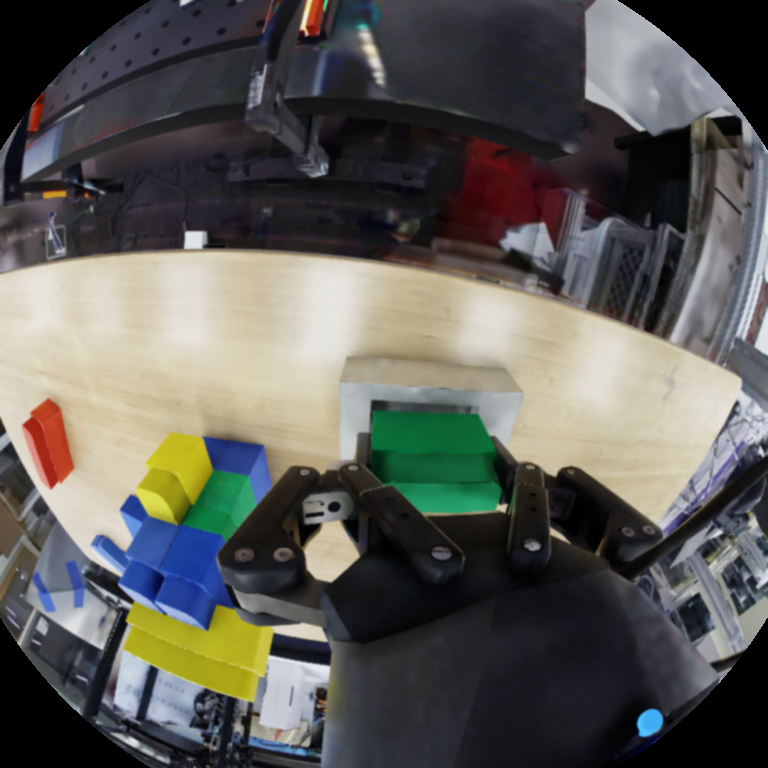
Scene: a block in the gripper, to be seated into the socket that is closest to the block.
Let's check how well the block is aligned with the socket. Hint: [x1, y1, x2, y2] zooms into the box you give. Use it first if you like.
[300, 360, 510, 570]
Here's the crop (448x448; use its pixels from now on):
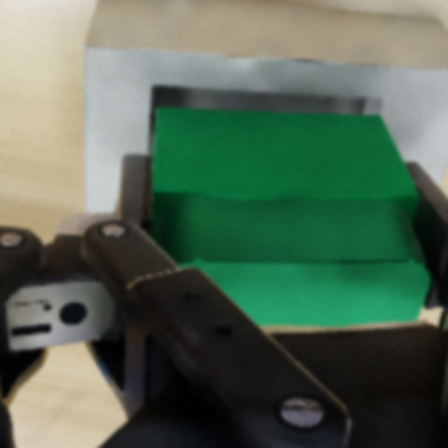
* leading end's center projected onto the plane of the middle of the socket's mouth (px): (264, 147)
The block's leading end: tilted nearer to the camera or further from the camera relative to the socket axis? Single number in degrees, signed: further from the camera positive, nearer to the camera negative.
3
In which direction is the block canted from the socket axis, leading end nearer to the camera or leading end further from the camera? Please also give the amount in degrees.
3° further
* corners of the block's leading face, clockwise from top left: (156, 106), (382, 114), (361, 203), (153, 198)
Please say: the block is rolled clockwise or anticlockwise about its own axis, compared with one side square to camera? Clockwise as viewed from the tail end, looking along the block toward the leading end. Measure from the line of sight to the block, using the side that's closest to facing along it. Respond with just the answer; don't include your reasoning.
clockwise
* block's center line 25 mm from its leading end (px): (276, 213)
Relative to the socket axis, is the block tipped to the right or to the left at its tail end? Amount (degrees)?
1° right
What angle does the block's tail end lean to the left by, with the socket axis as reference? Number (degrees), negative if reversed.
-1
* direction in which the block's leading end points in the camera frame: [0.01, -0.42, 0.91]
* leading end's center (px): (266, 158)
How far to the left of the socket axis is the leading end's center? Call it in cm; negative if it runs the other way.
-0.02
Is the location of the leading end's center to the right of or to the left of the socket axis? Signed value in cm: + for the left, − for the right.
-0.02
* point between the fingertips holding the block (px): (271, 189)
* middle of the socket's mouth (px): (262, 142)
